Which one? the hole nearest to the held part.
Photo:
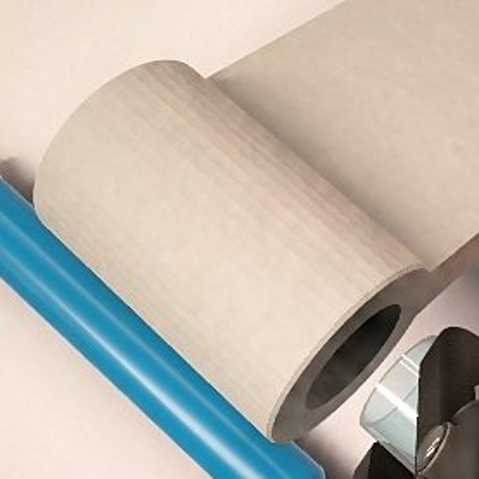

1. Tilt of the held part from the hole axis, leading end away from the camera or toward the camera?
away
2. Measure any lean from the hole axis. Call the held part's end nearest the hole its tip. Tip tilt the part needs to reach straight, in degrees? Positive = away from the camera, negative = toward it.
-5°
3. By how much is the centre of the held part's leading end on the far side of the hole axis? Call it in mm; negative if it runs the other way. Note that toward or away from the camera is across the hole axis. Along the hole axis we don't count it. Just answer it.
11
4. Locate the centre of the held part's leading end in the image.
(400, 382)
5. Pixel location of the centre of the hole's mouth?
(353, 357)
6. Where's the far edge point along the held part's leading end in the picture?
(412, 392)
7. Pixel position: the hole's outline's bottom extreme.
(307, 409)
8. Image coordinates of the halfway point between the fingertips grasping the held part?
(471, 439)
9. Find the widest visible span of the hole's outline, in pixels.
138 px
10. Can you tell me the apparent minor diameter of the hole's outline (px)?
33 px
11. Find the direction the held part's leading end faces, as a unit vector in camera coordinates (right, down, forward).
[-0.73, -0.59, 0.34]
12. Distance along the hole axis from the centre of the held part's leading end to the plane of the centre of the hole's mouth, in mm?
4 mm
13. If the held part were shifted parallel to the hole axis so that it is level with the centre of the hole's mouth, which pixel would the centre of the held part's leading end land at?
(377, 361)
